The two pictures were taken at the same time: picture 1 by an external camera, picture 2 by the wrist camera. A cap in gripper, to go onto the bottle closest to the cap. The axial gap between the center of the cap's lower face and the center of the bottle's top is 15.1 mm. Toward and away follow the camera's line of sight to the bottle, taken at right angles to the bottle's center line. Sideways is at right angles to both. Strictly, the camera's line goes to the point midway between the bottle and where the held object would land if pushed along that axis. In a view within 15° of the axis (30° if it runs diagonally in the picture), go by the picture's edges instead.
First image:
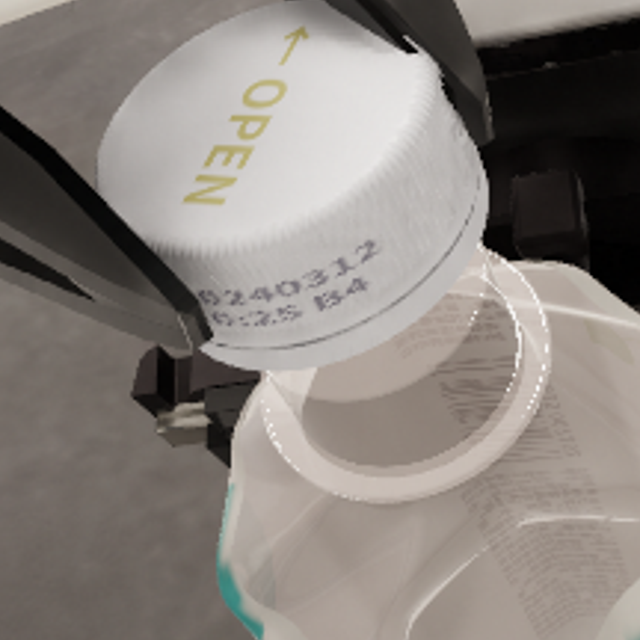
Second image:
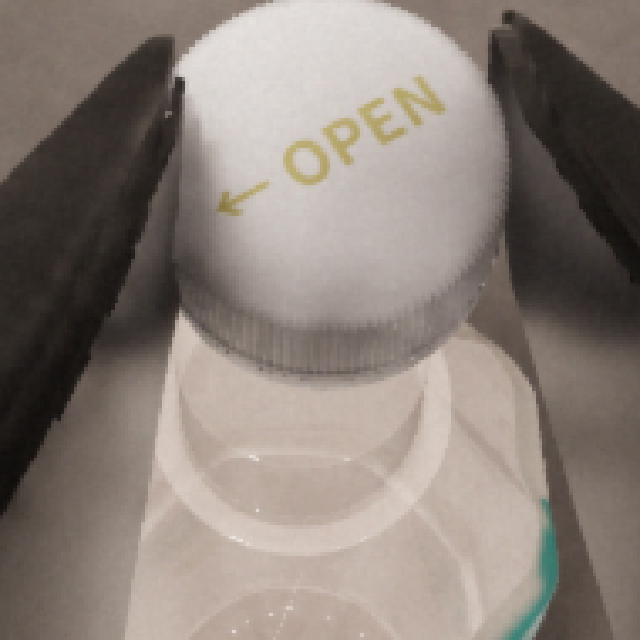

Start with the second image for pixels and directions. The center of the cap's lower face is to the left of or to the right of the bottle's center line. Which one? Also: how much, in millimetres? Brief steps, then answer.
Bottom at (325, 221), bottle at (302, 339)
Gap along the axis ≈ 15.1 mm
Pushed straight on, it lands at (322, 298)
Its miss has a component of 18.8 px right
Scale that way ≈ 10.43 px/mm
Offset = 18.8 / 10.43 = 1.8 mm
=> 1.8 mm right
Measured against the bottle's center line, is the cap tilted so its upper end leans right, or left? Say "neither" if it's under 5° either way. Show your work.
Bottom at (325, 221)
10 mm back along its center line: (326, 173)
If it were straight, that would be at (328, 162)
The difference has a component of 1.6 px left
At about 12.08 px/mm, that's 1.6 / 12.08 = 0.1 mm
Its upper end leans asin(0.1 / 10) = 1° that way, so its bottom points right
=> neither
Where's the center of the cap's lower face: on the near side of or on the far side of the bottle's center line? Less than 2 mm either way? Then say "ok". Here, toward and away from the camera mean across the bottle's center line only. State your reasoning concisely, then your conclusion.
The second image: bottom at (325, 221), bottle at (302, 339)
The first image: bottom at (326, 233), bottle at (364, 290)
Let g be the gap along the axis, d the offset away from the second image's camera, and s the offset to the right in the second image
s ≈ 1.8 mm
In the second image it looks 10.1 mm out along the axis: 0.41 g + 0.91 d - 0.01 s = 10.1
In the first image it looks 5.9 mm out along the axis: 0.63 g - 0.75 d - 0.2 s = 5.9
Solving: g = 15.1 mm, d = 4.3 mm
=> Far side
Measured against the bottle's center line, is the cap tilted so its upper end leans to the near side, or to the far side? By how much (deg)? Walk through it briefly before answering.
If it were straight, the cap would be seen about 29° from end-on
It's seen about 23° from end-on
Its upper end leans 29 - 23 = 6° to the near side, so its bottom points to the far side
=> 6° to the near side
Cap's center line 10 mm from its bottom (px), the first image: (282, 155)
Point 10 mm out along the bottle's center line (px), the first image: (332, 229)
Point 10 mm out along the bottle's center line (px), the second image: (303, 291)
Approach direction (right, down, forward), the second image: [-0.03, 0.63, 0.77]
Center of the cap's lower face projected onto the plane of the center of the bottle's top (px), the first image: (375, 326)
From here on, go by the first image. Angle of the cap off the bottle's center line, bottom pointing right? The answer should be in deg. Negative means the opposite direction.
1
